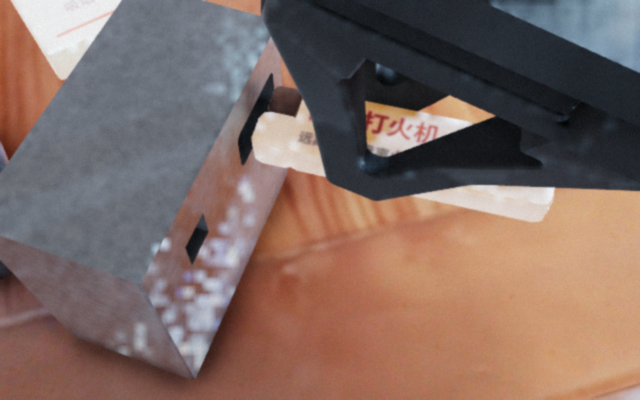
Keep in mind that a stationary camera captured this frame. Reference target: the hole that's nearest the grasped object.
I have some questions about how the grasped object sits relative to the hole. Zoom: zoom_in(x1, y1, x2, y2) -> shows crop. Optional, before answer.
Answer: zoom_in(190, 0, 510, 320)
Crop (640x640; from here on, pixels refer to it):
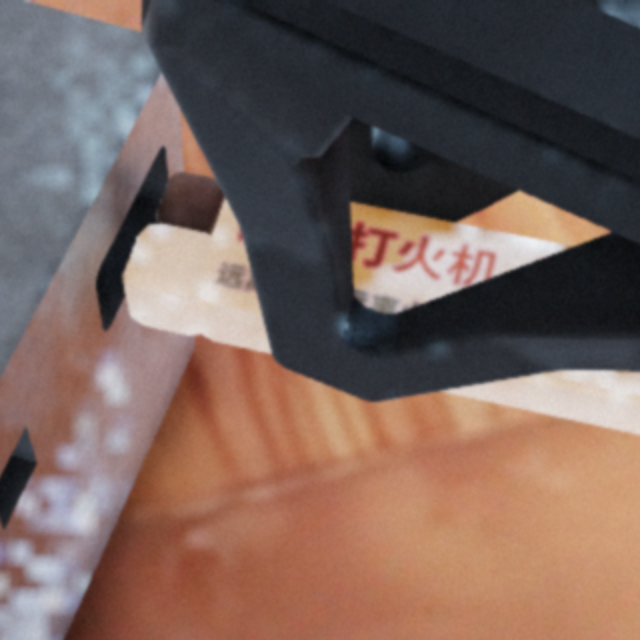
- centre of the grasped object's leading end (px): (143, 243)
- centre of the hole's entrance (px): (134, 238)
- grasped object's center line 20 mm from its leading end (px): (295, 275)
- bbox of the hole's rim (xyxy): [94, 138, 170, 338]
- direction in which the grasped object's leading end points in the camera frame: [-0.96, -0.22, 0.16]
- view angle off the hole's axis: 74°
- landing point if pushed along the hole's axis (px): (122, 236)
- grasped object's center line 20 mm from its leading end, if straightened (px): (292, 287)
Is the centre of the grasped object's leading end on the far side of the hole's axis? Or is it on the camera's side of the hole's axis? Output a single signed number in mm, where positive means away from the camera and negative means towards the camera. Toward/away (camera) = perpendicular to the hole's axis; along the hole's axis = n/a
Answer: -5.7
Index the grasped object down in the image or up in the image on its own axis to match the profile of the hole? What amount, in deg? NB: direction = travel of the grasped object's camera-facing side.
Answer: 1° up
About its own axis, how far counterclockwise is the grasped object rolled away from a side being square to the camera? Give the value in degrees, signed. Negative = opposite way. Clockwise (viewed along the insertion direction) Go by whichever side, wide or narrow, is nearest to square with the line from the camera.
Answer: -33
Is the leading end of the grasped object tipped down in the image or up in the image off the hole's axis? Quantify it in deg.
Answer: 5° down
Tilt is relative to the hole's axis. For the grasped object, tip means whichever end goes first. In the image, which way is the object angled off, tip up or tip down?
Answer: Tip down
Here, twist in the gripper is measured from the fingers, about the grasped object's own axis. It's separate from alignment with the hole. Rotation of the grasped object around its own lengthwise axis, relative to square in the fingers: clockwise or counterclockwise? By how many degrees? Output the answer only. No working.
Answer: 1° counterclockwise
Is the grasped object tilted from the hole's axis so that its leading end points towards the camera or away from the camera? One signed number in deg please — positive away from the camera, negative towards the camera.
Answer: -1
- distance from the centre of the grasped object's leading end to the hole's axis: 5.7 mm
